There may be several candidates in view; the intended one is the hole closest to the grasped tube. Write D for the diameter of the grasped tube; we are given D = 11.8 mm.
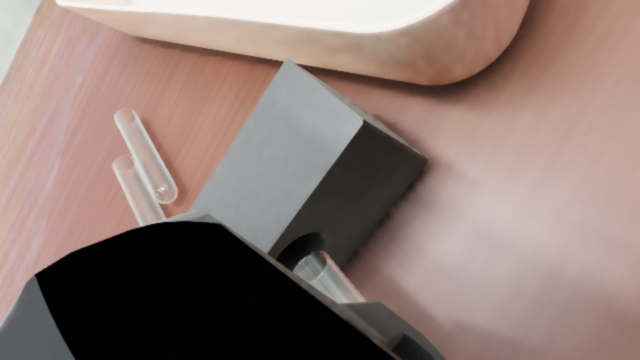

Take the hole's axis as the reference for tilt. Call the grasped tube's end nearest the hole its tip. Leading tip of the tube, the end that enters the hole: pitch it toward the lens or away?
Toward the lens
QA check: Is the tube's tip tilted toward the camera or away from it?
The tip is tilted 9° away from the camera.
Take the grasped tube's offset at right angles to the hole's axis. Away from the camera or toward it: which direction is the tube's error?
Away from the camera.
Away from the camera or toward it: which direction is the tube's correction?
Toward the camera.
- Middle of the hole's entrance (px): (300, 255)
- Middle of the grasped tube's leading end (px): (310, 267)
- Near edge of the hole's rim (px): (290, 242)
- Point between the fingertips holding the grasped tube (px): (382, 350)
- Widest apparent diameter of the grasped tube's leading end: 43 px
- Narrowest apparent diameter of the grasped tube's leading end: 24 px
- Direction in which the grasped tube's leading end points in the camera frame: [-0.53, -0.51, 0.67]
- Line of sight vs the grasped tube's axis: 56°
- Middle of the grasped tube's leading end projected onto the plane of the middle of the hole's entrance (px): (306, 262)
